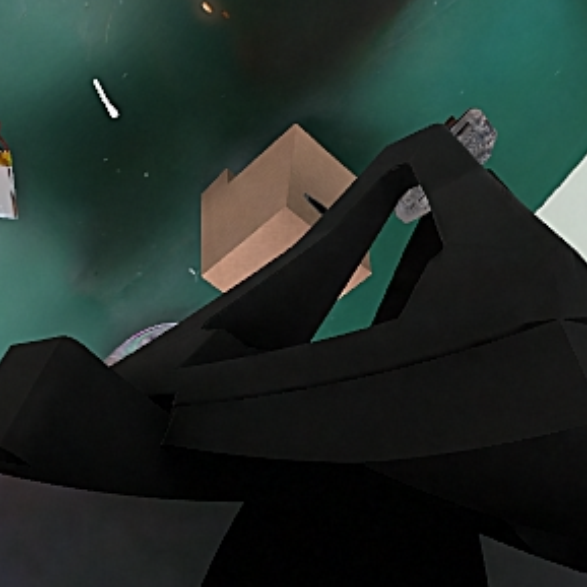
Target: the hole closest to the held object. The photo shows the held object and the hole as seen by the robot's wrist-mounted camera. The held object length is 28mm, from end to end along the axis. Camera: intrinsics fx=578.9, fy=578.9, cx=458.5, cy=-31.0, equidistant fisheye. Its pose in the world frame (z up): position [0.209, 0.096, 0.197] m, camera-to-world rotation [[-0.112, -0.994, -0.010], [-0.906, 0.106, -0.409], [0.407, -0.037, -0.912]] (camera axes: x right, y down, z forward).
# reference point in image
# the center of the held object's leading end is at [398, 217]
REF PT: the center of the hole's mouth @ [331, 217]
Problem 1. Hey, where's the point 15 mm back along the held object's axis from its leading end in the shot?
[446, 166]
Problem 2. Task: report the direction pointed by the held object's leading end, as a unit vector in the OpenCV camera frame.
[-0.67, 0.70, -0.25]
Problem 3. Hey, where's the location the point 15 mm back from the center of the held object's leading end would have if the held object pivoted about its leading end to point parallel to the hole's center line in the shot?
[452, 173]
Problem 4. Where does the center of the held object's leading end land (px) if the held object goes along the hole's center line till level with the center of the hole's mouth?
[344, 260]
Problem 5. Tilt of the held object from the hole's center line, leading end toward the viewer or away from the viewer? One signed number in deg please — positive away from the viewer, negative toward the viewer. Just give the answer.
-11
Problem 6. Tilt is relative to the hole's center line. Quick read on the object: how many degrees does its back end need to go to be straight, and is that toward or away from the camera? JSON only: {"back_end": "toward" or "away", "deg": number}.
{"back_end": "toward", "deg": 11}
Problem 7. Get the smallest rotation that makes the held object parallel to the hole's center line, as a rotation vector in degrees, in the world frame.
[-10, -8, -1]
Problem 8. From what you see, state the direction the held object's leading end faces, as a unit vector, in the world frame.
[-0.62, 0.78, -0.07]
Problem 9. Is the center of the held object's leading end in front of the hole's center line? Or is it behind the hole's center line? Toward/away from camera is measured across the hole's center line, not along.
In front
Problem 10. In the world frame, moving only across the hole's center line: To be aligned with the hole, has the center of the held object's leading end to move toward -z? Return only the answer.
Yes
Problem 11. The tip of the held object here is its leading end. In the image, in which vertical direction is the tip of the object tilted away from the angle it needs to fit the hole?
Down
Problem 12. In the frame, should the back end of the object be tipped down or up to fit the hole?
down
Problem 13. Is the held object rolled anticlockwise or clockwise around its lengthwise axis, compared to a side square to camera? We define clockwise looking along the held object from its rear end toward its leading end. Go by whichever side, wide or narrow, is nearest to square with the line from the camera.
Anticlockwise
